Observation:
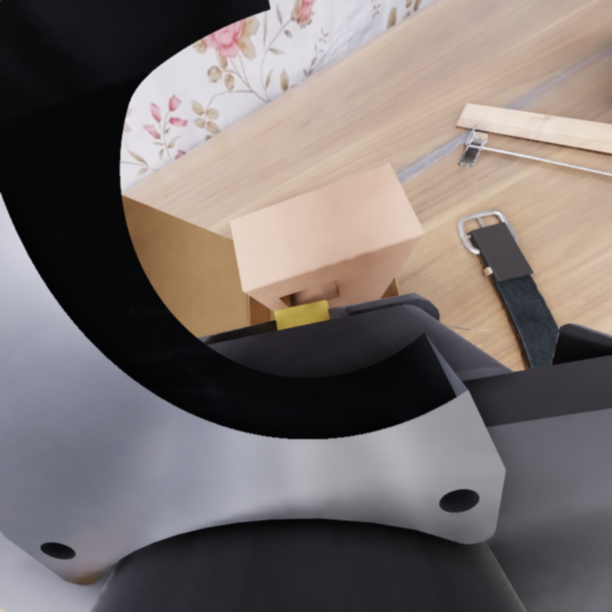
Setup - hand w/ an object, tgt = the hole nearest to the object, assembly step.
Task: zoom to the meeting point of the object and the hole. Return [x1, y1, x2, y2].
[240, 250, 370, 380]
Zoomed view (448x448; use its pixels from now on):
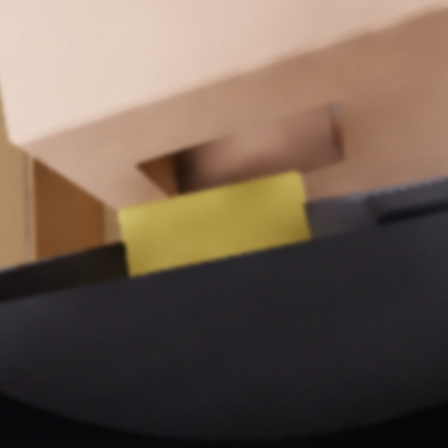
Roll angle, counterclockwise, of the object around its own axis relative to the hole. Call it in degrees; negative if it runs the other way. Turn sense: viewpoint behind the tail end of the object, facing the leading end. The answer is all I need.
-3
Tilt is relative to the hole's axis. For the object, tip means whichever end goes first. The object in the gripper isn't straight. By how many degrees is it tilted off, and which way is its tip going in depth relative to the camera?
4°, tip toward the camera
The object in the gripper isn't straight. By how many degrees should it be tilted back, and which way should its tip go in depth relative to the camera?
4°, tip away from the camera
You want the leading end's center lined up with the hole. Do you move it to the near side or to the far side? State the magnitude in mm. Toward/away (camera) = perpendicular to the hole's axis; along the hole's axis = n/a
4.4 mm to the near side
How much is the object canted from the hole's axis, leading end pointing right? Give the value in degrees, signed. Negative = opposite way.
4
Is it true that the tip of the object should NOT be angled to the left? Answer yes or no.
no
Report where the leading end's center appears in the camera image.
(219, 204)
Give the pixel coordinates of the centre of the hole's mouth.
(251, 162)
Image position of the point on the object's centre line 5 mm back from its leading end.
(224, 232)
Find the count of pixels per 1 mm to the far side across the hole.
1.8
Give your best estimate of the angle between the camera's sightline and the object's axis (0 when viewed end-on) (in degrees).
79
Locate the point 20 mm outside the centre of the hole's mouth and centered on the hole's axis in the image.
(283, 274)
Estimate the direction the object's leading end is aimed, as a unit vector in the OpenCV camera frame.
[-0.19, -0.96, 0.21]
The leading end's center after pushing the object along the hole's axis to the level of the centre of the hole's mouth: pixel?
(212, 181)
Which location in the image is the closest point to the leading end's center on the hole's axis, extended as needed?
(258, 187)
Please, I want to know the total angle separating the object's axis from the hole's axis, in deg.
6
